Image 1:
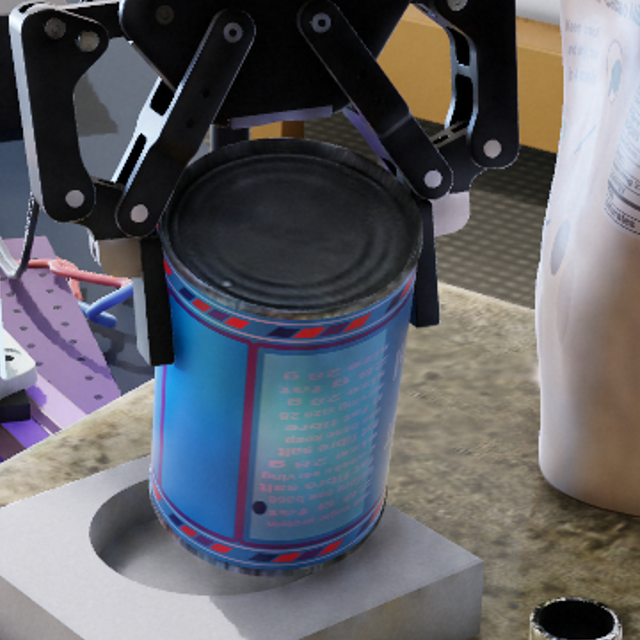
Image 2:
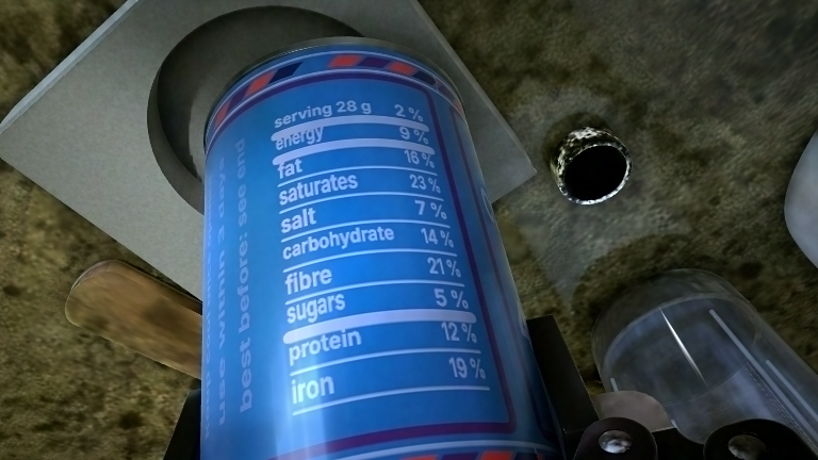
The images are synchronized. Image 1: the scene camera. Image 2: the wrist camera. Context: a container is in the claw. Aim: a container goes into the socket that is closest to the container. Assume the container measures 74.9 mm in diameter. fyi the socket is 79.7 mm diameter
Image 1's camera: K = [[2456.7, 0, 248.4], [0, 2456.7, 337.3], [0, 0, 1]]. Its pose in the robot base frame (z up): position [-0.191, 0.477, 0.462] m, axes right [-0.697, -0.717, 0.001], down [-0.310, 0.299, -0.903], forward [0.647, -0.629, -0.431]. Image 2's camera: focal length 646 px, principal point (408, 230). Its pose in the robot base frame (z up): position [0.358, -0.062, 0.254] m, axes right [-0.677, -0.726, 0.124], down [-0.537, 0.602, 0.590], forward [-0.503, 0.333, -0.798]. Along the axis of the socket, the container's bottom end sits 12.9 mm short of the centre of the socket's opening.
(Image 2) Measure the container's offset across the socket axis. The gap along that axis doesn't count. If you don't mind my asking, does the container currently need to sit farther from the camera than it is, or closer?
farther
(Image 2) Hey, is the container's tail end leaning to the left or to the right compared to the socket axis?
Right
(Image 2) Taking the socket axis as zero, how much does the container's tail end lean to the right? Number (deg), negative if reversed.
4
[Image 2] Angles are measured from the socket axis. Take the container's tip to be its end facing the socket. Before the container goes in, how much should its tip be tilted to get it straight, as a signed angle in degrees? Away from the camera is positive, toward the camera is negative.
+19°
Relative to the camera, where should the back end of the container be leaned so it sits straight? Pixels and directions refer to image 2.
Toward the camera
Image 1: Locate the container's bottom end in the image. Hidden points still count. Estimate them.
(267, 486)
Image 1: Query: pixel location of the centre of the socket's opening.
(215, 529)
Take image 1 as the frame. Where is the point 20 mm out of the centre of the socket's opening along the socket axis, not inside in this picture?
(215, 473)
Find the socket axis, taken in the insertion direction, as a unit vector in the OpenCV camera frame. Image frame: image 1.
[0.00, 0.90, 0.43]
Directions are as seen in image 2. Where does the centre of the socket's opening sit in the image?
(284, 136)
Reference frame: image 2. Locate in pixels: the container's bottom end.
(338, 141)
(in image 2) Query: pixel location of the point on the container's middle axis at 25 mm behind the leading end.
(348, 210)
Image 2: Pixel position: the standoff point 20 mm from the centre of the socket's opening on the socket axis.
(282, 170)
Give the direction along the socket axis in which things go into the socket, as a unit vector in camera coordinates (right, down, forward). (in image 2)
[-0.12, -0.59, 0.80]
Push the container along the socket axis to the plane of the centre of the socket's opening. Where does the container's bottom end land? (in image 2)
(337, 121)
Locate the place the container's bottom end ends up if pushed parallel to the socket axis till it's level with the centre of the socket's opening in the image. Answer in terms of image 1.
(267, 522)
